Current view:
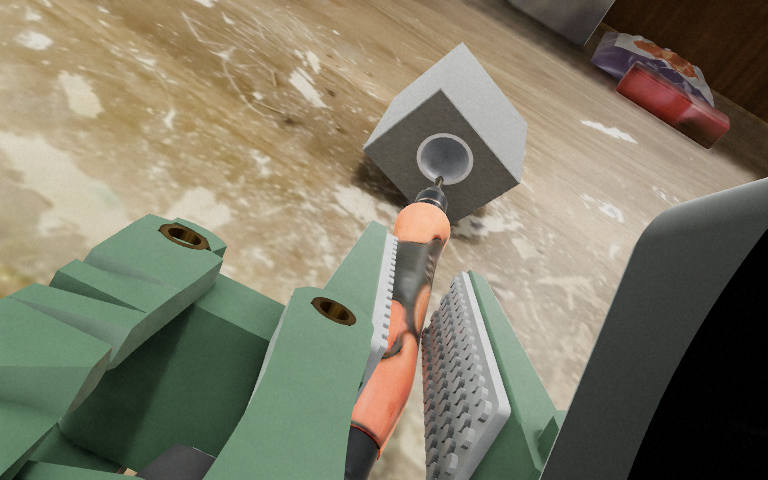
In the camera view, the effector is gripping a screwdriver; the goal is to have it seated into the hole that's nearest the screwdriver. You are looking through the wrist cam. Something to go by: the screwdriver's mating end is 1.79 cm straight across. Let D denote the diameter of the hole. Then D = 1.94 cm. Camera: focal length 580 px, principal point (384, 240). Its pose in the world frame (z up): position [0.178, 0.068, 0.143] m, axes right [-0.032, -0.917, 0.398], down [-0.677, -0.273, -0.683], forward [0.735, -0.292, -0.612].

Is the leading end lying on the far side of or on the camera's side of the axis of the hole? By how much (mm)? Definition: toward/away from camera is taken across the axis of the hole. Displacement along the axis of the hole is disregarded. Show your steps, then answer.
Leading end at (440, 176), hole at (444, 159)
Gap along the axis ≈ 20.6 mm
Pushed straight in, it lands at (449, 151)
Its miss has a component of 9.3 px towards the camera
Scale that way ≈ 2.26 px/mm
Offset = 9.3 / 2.26 = 4.1 mm
Answer: 4.1 mm to the camera's side
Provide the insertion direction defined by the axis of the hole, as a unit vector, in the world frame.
[0.95, -0.30, 0.00]
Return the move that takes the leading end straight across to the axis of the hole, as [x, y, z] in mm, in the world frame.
[0.0, 0.0, -4.2]
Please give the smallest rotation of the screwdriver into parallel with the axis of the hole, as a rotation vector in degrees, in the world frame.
[0, 1, 0]
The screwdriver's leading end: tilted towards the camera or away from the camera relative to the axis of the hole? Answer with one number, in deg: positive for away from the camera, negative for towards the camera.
-1
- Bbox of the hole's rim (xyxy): [420, 137, 468, 180]
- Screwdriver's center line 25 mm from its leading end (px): (427, 213)
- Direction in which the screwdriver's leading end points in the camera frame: [0.25, -0.58, 0.78]
